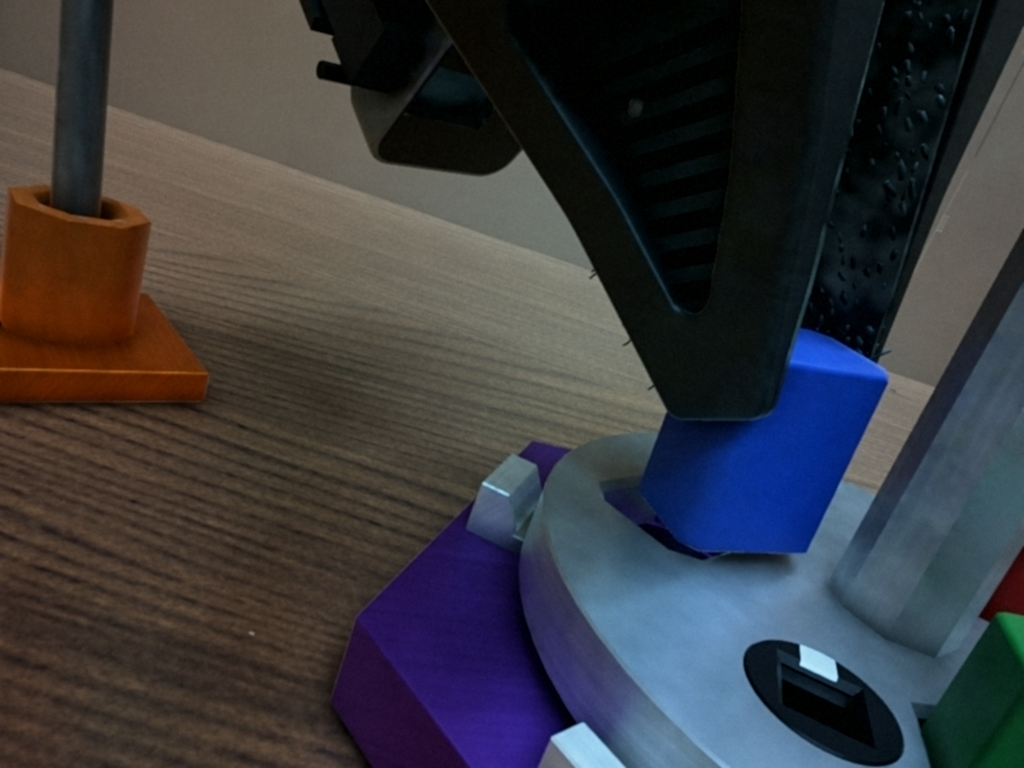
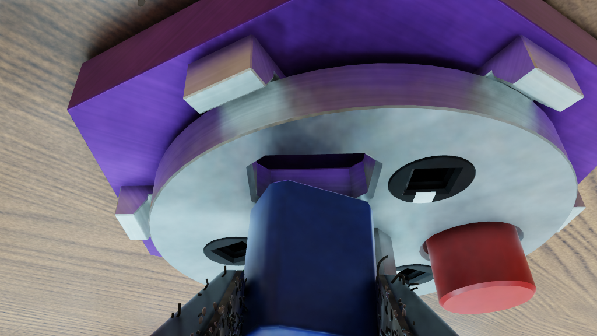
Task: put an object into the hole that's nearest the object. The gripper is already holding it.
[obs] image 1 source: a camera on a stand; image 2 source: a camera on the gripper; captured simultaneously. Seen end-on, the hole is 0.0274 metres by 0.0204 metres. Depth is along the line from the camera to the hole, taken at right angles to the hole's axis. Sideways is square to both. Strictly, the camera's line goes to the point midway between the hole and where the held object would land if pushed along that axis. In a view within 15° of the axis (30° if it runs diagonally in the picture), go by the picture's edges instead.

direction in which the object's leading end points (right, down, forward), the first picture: [-0.25, 0.90, 0.37]
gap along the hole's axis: 3 mm

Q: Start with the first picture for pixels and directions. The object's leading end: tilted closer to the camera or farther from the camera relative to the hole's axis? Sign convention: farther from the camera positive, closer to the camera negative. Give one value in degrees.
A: +3

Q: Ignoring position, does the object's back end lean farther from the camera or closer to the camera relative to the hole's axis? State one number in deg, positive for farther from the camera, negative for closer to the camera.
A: -3

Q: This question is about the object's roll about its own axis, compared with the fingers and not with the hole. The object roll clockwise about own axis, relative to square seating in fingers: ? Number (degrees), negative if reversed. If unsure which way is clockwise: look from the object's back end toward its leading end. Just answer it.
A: +24
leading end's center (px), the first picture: [720, 520]
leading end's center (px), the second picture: [311, 207]
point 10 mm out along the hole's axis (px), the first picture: [708, 460]

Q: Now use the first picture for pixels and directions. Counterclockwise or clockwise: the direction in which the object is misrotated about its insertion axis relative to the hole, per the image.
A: clockwise
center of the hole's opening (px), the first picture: [685, 510]
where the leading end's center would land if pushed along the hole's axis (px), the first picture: [714, 533]
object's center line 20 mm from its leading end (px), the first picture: [766, 413]
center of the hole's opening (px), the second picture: [313, 183]
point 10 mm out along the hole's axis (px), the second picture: [316, 222]

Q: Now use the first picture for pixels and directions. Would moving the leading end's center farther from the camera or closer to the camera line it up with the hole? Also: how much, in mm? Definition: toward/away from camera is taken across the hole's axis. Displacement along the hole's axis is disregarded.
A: 3 mm farther
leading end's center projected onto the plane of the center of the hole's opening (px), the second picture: [310, 198]
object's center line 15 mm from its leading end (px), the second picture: [309, 266]

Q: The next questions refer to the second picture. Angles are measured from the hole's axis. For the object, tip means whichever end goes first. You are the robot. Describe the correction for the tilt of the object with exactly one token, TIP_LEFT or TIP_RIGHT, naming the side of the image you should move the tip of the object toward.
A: TIP_LEFT
